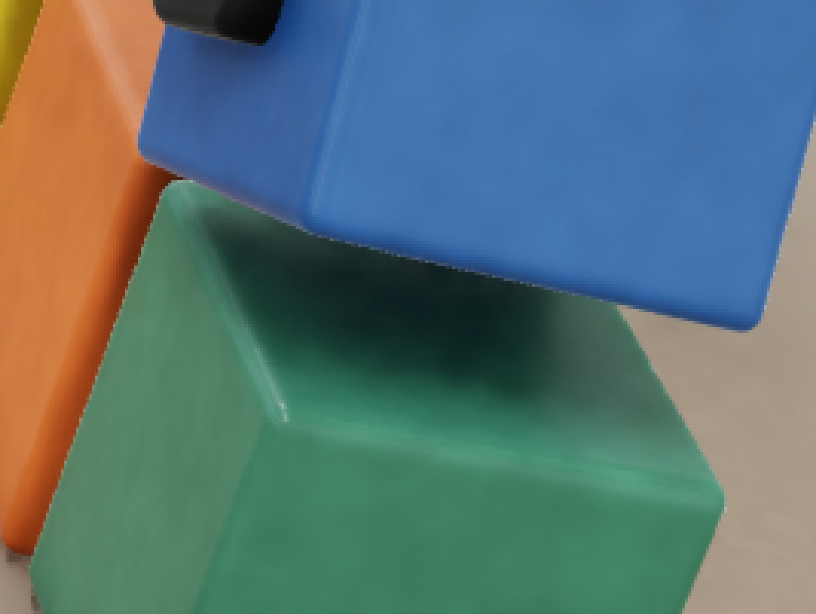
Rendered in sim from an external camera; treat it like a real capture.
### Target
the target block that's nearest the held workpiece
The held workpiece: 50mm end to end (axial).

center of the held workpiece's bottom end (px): [438, 246]
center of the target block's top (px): [446, 330]
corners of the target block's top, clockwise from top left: [165, 170], [598, 257], [737, 496], [276, 411]
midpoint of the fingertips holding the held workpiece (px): [449, 118]
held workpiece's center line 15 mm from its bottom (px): [476, 99]
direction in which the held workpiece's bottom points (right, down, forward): [-0.25, 0.96, 0.12]
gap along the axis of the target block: 10.2 mm
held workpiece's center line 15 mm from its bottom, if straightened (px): [489, 114]
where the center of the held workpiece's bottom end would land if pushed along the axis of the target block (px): [404, 334]

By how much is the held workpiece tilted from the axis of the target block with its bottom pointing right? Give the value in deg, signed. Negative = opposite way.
7

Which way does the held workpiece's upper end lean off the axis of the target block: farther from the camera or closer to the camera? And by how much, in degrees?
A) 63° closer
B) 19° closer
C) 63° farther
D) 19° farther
D

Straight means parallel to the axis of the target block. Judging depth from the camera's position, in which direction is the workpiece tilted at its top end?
Away from the camera's position

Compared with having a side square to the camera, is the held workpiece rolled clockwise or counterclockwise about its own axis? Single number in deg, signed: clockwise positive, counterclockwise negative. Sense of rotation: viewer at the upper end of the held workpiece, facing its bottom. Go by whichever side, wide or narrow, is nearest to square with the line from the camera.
-24

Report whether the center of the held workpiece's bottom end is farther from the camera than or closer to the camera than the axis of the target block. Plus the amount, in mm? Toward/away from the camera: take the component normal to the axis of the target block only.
4.8 mm closer

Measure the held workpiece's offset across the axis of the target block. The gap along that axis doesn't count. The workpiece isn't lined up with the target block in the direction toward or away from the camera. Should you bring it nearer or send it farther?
Farther

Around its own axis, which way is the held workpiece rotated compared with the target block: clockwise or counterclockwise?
counterclockwise

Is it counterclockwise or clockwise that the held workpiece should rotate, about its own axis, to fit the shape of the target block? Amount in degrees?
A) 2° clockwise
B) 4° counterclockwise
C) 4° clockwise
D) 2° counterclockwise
A
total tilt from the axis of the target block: 20°
